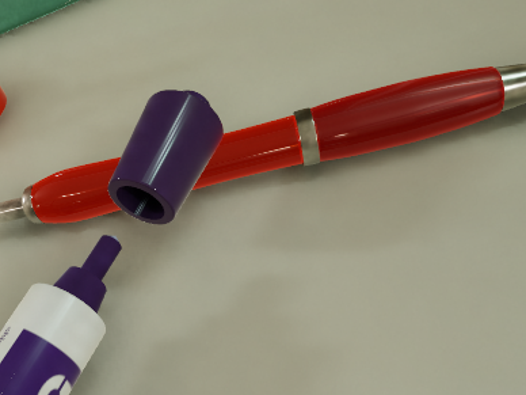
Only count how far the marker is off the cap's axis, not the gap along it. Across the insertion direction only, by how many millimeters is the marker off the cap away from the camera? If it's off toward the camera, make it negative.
+3 mm
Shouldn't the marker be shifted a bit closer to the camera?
Yes
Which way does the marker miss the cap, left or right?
left
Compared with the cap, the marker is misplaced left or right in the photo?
Left
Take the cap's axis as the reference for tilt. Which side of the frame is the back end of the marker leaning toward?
Left
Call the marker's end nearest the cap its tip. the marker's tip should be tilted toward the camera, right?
yes
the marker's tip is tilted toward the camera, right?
no
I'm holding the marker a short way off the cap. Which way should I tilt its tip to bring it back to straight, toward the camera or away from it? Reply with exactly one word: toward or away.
toward
